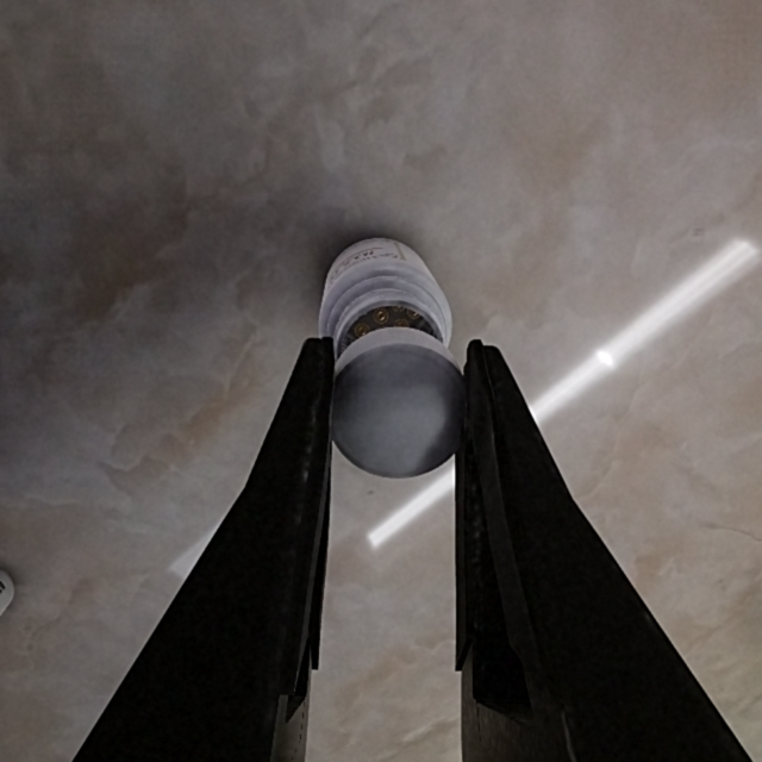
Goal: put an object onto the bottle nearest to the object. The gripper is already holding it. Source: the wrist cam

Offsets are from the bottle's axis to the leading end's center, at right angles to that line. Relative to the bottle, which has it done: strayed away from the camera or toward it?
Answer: away
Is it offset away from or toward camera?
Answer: Away
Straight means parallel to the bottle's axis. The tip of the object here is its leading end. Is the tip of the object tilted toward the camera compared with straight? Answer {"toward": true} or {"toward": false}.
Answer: {"toward": false}
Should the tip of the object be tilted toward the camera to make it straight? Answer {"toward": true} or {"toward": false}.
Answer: {"toward": true}
